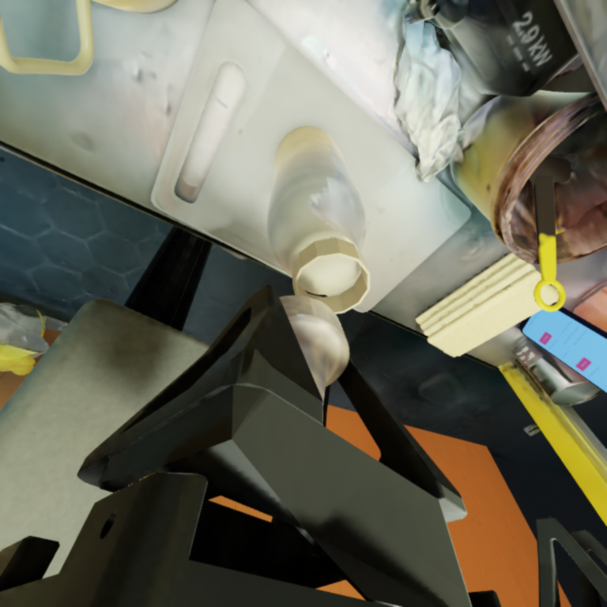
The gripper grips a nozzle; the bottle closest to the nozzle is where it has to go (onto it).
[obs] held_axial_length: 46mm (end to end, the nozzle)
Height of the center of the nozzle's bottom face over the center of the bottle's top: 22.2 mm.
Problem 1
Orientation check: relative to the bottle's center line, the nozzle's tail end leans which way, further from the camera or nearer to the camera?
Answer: Nearer
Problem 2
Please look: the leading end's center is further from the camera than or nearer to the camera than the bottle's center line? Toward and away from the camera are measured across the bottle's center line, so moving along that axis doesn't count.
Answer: Further
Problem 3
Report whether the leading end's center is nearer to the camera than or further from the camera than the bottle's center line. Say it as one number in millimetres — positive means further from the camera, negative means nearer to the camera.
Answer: 7.0
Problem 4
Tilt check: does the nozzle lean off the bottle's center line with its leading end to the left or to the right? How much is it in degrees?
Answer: 3° left
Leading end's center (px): (294, 334)
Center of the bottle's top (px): (332, 287)
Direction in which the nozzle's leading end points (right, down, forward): [-0.09, -0.52, 0.85]
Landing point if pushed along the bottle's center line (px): (293, 302)
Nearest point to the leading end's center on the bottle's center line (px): (338, 318)
